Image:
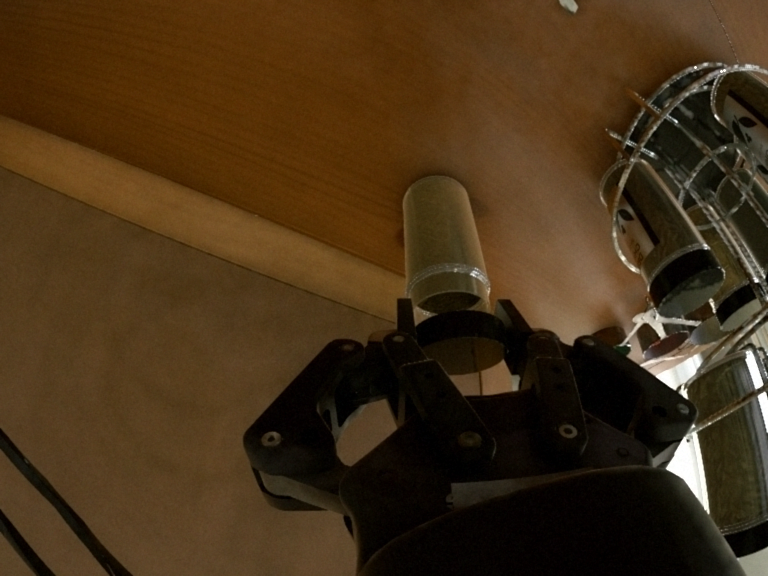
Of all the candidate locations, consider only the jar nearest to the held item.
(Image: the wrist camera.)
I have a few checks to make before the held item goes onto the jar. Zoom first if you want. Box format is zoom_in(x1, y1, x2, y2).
zoom_in(360, 230, 550, 420)
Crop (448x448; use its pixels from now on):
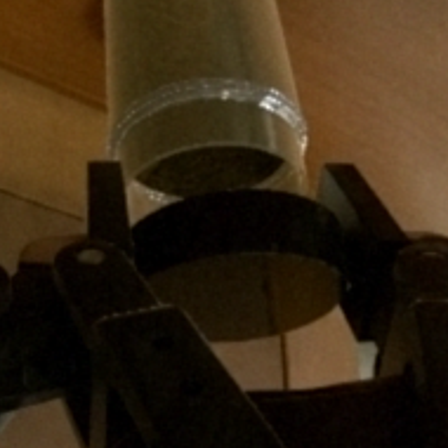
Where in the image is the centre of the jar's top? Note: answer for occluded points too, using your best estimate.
(213, 199)
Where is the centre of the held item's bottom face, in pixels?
(231, 247)
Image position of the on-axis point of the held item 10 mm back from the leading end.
(235, 292)
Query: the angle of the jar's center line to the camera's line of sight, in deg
57 deg
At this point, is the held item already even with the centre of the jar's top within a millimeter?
No
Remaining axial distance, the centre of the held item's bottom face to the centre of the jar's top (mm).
12 mm
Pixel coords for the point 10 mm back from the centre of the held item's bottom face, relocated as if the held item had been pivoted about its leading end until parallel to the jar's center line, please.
(235, 291)
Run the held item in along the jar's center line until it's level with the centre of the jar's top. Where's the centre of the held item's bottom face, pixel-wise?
(225, 199)
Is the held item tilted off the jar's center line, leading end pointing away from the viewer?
No
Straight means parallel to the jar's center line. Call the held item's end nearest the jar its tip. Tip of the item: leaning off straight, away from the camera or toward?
Toward
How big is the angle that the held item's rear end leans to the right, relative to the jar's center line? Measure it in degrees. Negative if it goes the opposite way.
-1
